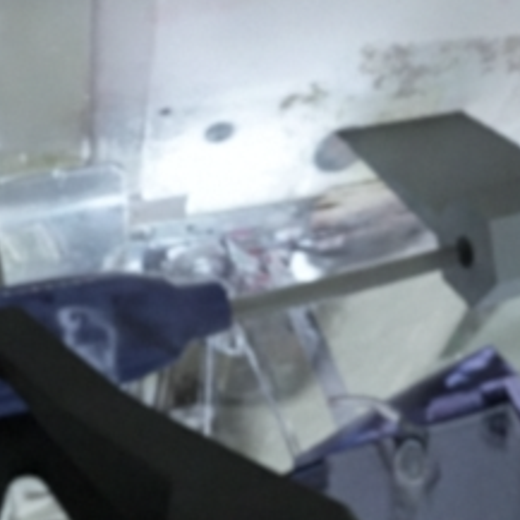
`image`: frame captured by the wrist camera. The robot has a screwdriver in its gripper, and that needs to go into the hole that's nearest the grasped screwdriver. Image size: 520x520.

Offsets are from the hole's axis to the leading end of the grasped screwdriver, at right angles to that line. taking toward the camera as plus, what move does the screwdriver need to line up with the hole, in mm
+2.4 mm

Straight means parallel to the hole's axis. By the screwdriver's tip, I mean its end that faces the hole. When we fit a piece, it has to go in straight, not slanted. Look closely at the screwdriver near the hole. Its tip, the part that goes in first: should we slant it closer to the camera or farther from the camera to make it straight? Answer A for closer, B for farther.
A

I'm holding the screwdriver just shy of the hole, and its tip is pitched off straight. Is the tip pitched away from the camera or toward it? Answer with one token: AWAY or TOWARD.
AWAY

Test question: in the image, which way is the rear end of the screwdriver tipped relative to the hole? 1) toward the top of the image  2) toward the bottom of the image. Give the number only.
2

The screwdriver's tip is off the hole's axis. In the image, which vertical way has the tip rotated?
Up

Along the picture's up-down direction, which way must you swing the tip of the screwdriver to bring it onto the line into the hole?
Downward
